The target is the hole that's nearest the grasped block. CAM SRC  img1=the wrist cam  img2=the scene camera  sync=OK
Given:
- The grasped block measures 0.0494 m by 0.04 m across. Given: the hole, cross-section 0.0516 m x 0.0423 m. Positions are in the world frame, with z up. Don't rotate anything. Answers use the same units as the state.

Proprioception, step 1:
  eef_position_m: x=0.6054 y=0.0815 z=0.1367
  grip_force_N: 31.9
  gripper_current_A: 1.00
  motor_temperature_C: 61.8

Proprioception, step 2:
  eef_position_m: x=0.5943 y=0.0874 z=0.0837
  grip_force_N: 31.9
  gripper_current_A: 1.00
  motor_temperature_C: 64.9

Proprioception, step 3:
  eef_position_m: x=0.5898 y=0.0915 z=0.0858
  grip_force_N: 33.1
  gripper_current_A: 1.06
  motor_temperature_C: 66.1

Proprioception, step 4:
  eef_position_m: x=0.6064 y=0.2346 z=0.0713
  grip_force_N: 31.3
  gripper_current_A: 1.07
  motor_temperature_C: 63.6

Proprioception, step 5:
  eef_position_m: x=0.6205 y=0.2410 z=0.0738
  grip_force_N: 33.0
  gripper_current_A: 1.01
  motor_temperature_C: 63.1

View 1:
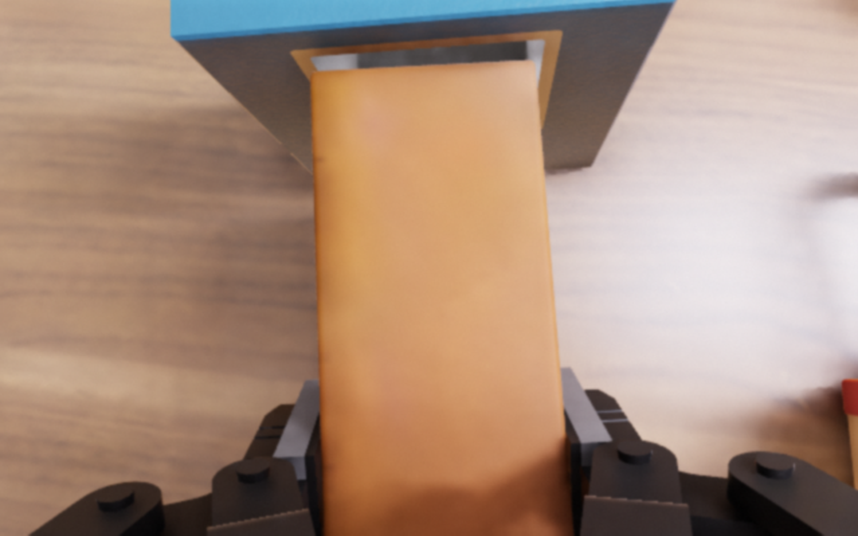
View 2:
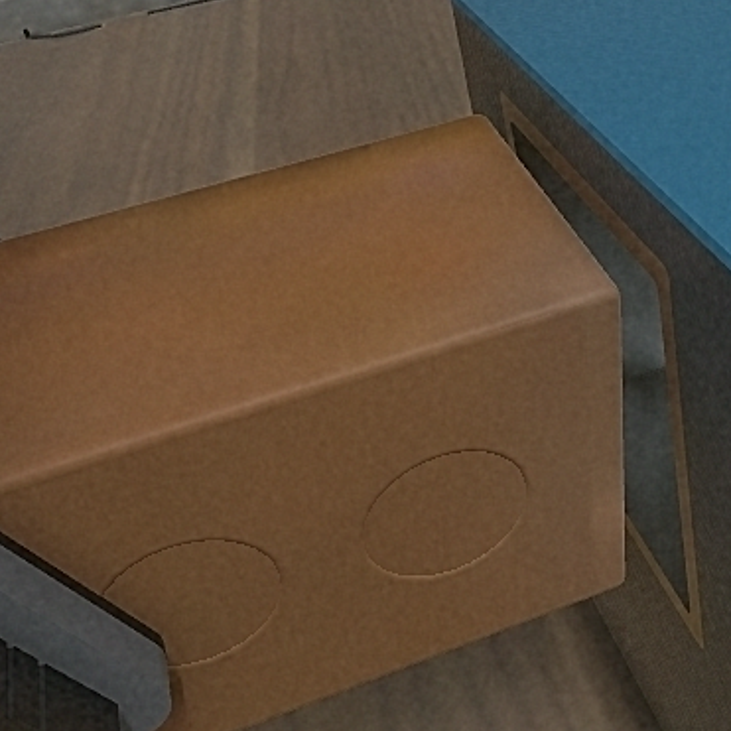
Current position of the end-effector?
x=0.6205 y=0.2410 z=0.0738
